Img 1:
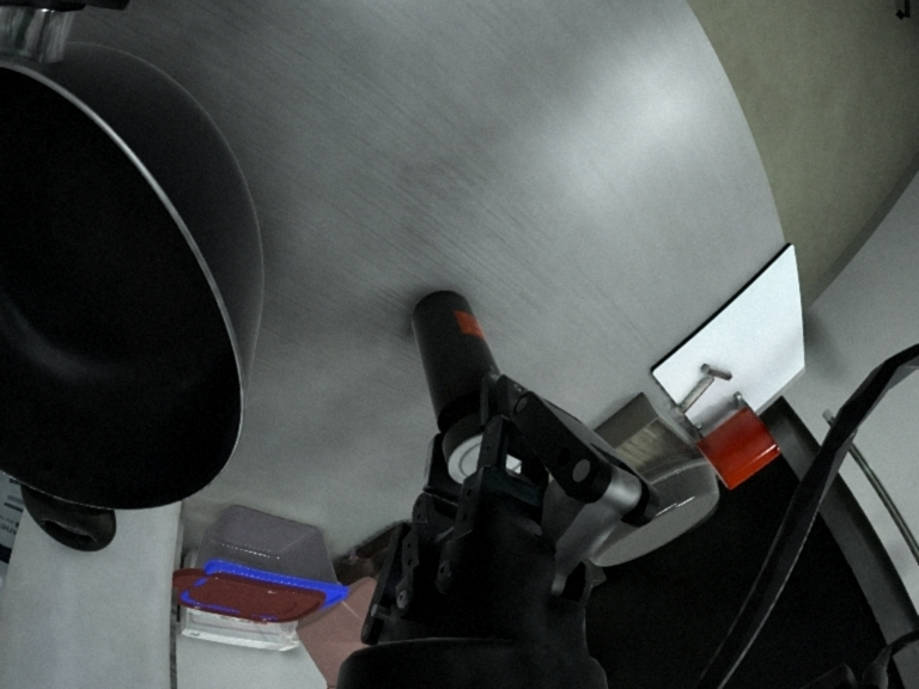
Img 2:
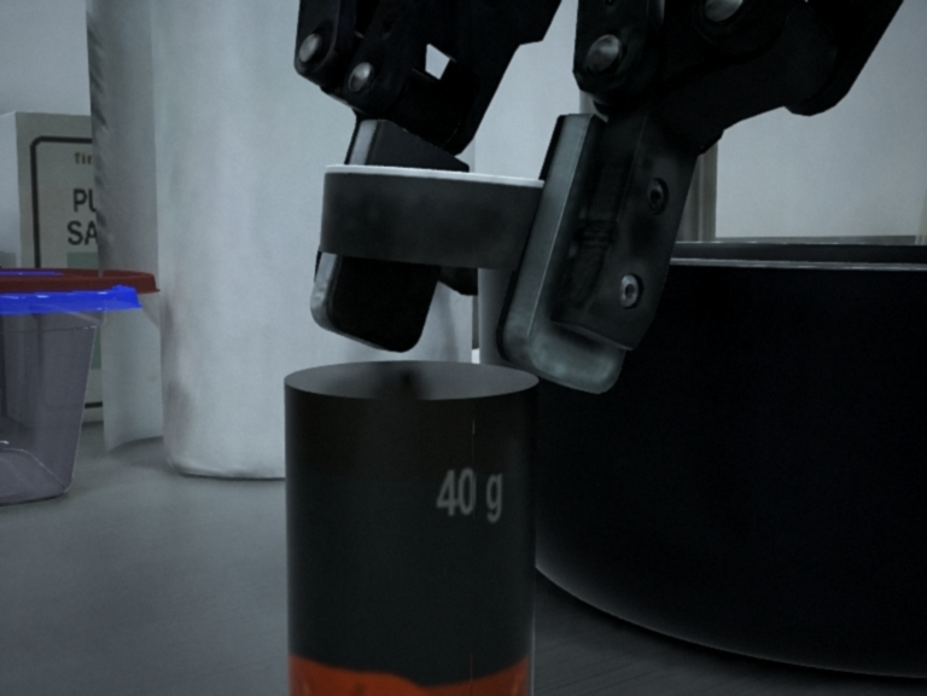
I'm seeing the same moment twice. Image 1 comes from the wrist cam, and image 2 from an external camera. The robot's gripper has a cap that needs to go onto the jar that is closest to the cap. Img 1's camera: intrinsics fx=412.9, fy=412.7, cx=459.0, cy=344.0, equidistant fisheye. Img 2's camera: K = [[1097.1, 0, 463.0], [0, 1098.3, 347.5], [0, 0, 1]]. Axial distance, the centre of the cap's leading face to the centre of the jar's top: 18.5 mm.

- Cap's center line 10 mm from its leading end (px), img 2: [454, 197]
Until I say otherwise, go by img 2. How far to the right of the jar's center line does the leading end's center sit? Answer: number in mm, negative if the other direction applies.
+5.8
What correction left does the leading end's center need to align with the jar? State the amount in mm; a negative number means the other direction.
+5.8
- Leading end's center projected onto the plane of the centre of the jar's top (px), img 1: [475, 410]
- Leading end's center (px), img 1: [485, 439]
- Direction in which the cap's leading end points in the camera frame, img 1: [-0.21, -0.59, 0.78]
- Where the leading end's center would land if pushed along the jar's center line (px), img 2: [448, 377]
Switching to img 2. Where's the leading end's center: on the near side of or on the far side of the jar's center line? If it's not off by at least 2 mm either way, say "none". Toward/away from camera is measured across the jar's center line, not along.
none
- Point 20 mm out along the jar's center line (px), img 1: [487, 448]
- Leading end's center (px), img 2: [449, 260]
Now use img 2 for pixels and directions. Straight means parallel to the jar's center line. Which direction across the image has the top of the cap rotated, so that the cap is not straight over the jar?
Right
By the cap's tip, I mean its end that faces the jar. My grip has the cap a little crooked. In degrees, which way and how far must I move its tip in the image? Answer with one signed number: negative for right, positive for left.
-4°
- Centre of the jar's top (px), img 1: [476, 417]
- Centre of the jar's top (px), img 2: [411, 376]
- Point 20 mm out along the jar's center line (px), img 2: [411, 250]
